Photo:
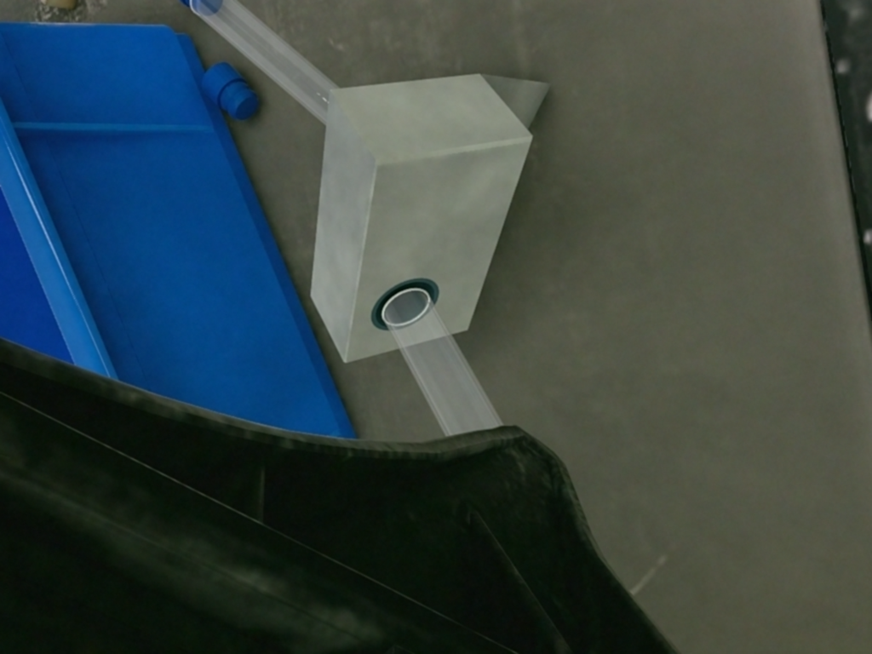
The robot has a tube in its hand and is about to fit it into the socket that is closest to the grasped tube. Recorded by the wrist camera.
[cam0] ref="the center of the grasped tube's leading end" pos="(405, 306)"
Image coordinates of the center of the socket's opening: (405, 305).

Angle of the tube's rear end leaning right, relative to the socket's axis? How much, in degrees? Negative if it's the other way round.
-1.2
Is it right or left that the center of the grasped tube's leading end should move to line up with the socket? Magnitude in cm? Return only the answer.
right, 0.01 cm
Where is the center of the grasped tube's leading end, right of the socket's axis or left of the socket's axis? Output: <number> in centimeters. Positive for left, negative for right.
0.01
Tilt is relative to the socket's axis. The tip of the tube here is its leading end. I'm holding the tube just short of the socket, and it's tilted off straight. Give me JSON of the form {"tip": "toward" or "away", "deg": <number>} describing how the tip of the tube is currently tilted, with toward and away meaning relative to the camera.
{"tip": "away", "deg": 2.6}
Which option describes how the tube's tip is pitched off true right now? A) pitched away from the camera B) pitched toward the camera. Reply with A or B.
A
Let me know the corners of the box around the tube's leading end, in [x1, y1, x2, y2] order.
[381, 288, 429, 324]
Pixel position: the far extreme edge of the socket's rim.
(414, 320)
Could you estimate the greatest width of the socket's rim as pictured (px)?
65 px
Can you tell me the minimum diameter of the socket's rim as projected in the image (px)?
36 px
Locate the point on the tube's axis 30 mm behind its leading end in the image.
(461, 406)
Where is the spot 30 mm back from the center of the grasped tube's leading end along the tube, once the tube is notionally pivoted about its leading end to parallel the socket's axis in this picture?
(465, 407)
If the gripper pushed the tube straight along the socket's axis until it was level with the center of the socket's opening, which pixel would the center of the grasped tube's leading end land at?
(404, 304)
